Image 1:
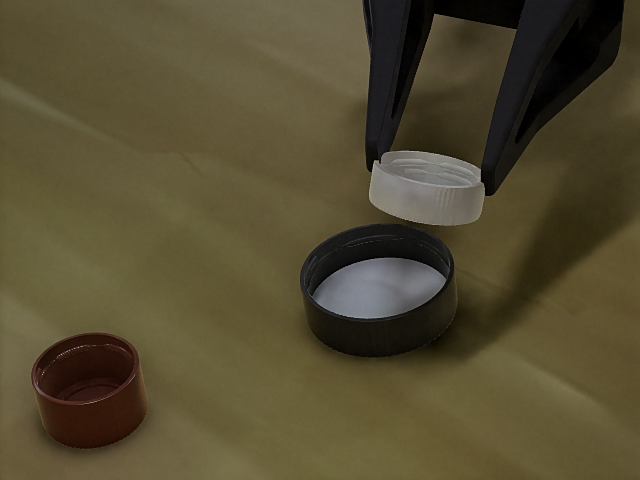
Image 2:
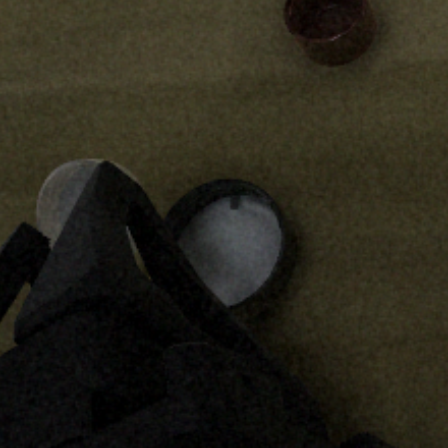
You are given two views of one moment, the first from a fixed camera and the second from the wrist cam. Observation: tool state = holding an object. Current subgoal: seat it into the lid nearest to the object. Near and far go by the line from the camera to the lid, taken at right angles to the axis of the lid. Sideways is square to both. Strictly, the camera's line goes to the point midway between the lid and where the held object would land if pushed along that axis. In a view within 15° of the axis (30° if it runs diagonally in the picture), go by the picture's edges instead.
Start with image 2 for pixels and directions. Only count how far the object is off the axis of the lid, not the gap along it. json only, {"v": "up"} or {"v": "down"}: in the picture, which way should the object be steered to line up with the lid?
{"v": "up"}
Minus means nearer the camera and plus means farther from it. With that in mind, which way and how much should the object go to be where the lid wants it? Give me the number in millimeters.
-17.9 mm
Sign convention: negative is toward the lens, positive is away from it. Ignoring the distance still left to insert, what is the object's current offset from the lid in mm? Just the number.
17.9
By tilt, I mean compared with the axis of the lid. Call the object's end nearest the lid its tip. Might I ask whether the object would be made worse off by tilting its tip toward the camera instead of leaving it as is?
No
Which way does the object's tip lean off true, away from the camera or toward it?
Away
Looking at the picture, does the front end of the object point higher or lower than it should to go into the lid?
higher
